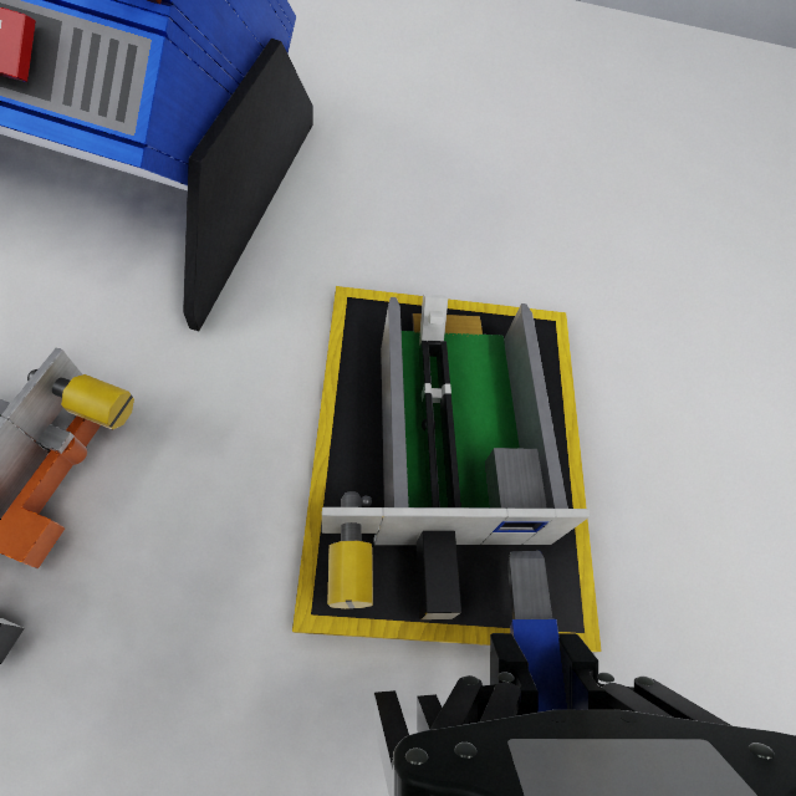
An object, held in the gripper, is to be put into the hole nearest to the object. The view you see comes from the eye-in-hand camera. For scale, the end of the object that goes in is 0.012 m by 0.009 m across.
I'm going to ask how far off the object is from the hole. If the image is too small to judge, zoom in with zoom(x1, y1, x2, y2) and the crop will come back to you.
zoom(400, 460, 630, 690)
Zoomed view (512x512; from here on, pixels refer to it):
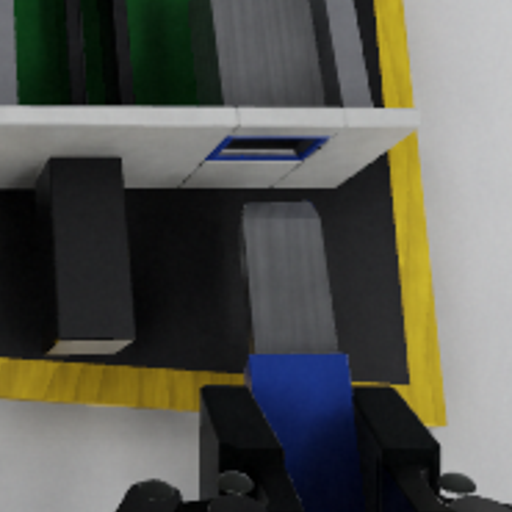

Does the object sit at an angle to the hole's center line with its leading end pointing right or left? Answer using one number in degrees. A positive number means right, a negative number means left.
1.3

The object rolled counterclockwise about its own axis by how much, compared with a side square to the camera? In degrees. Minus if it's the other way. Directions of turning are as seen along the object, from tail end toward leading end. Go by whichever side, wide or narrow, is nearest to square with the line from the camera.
-6.5

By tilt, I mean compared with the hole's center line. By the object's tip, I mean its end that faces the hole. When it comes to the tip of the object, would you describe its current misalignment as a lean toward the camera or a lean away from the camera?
Away
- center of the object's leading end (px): (276, 208)
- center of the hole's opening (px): (266, 149)
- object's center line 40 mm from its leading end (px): (308, 489)
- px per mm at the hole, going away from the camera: 1.7
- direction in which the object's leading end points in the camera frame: [0.01, -0.83, 0.55]

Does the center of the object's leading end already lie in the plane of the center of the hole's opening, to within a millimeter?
no
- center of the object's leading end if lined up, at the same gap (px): (274, 208)
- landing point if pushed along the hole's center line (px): (268, 149)
